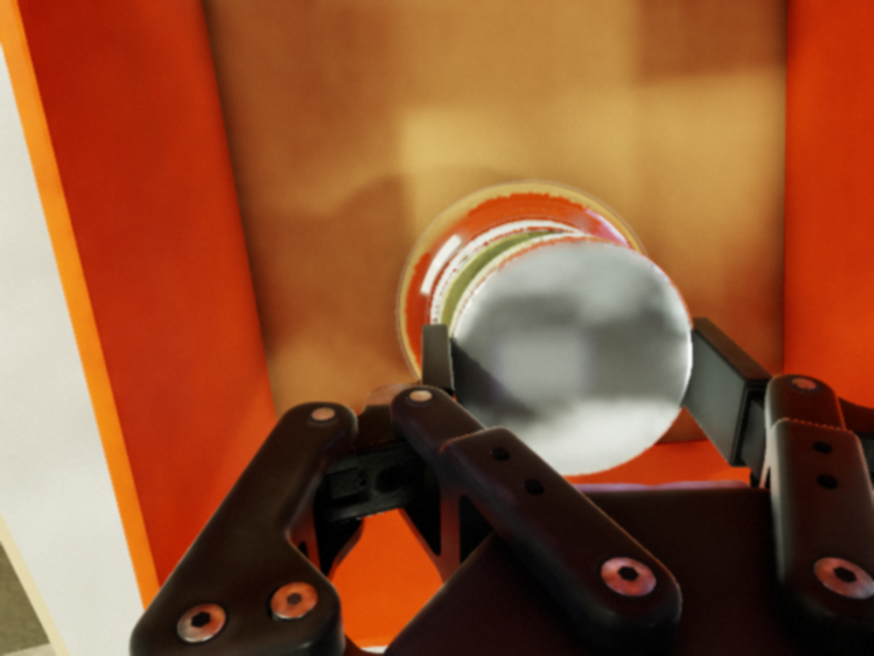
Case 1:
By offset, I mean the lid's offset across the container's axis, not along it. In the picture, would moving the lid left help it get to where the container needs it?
Yes

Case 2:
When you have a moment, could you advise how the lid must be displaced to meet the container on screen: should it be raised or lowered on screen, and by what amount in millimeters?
Raised, 4.1 mm
